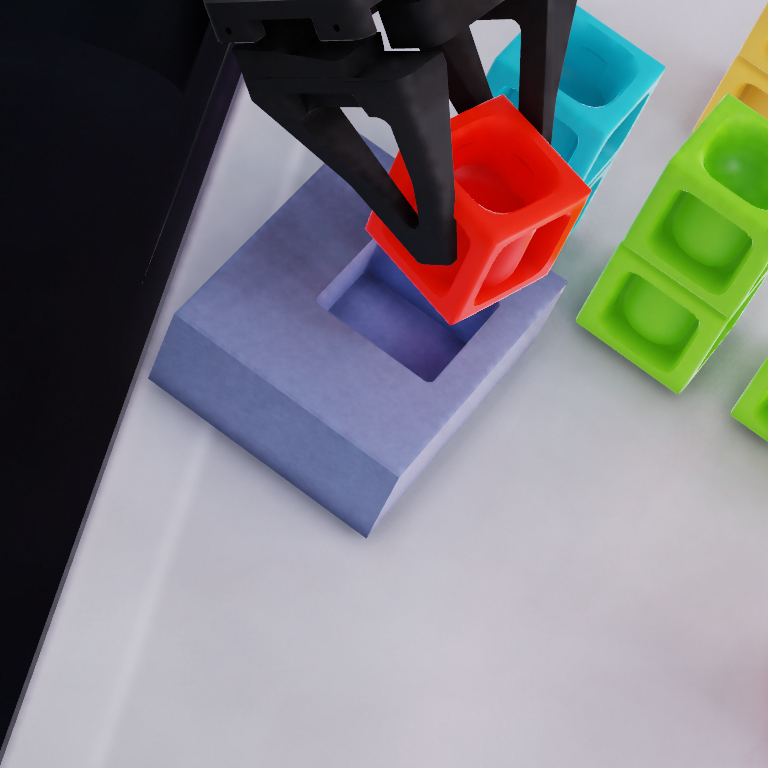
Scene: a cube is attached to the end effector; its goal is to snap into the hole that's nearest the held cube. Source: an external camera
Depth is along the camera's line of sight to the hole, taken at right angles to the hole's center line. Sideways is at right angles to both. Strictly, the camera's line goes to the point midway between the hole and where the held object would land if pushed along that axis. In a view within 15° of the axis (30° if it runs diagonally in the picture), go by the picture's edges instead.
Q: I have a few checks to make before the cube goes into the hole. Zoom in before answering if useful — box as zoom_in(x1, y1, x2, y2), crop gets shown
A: zoom_in(190, 150, 570, 530)
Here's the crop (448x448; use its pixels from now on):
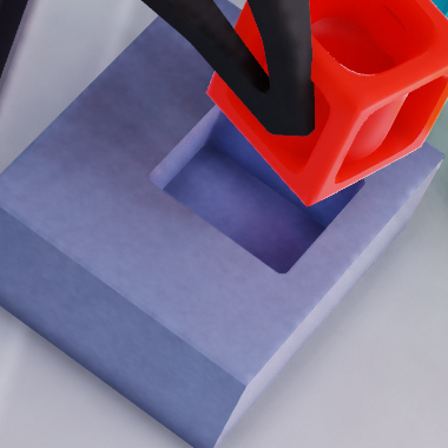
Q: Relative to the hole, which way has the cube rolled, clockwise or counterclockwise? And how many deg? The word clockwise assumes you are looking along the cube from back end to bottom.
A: clockwise, 17°
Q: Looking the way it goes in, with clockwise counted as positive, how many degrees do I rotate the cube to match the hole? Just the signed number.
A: -17
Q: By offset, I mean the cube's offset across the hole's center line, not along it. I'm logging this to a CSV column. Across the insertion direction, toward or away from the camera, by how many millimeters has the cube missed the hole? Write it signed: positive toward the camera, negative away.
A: -6.0
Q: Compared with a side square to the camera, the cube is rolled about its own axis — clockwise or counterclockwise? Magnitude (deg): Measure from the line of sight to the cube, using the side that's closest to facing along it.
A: clockwise, 29°
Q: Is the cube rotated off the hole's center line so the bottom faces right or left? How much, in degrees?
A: right, 1°
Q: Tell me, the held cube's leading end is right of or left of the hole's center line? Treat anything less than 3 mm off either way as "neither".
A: right
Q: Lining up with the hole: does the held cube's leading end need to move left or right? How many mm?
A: left, 6.2 mm
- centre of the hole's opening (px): (258, 179)
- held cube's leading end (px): (313, 121)
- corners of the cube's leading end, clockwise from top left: (202, 93), (320, 34), (423, 148), (305, 211)
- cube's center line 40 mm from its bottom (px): (358, 27)
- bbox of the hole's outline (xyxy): [145, 84, 368, 276]
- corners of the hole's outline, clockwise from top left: (234, 84), (368, 180), (283, 276), (145, 177)
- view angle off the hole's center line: 42°
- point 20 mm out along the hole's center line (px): (280, 134)
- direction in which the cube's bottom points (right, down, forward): [-0.28, 0.57, 0.77]
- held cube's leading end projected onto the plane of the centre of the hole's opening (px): (285, 174)
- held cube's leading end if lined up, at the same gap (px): (285, 125)
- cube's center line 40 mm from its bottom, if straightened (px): (361, 27)
